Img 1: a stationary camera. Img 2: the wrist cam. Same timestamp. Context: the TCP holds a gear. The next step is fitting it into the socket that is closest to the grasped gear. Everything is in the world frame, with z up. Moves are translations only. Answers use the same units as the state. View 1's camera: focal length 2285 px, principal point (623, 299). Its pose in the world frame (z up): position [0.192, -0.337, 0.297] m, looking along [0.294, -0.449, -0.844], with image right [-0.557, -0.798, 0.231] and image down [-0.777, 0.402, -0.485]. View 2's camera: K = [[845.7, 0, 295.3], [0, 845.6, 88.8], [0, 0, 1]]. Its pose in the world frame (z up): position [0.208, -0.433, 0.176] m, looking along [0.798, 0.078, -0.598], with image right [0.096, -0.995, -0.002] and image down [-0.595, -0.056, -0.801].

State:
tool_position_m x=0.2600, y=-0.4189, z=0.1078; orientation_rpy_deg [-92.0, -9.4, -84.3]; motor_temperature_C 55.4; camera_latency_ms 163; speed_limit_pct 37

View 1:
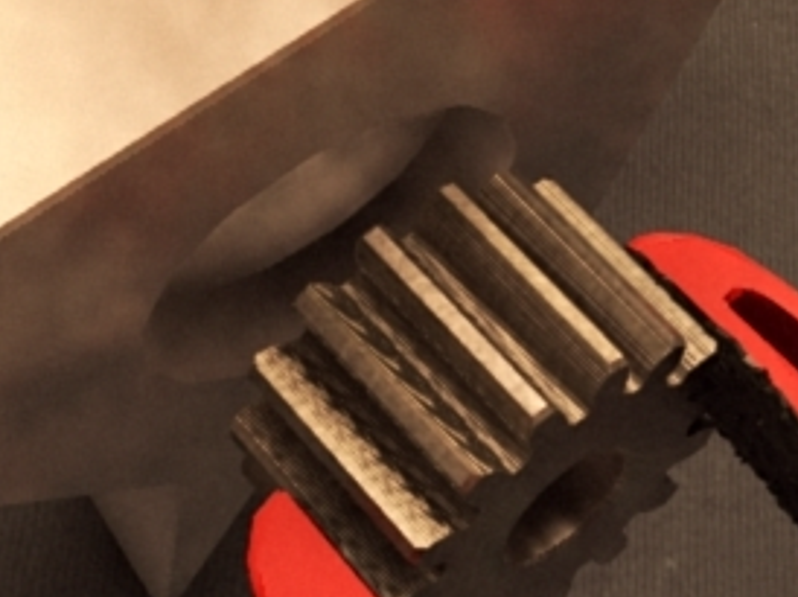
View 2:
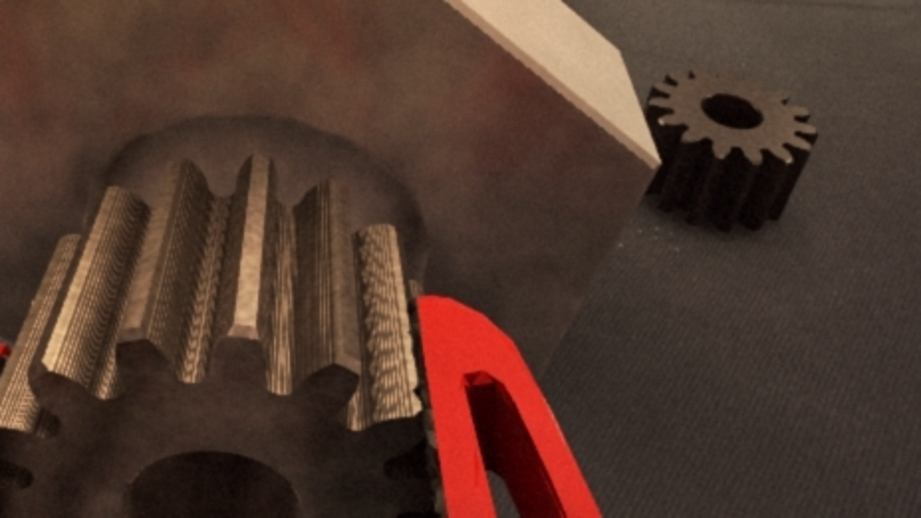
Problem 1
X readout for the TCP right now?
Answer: 0.2600

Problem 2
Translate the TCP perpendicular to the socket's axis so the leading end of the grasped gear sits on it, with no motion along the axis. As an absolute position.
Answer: x=0.2600, y=-0.4191, z=0.1042
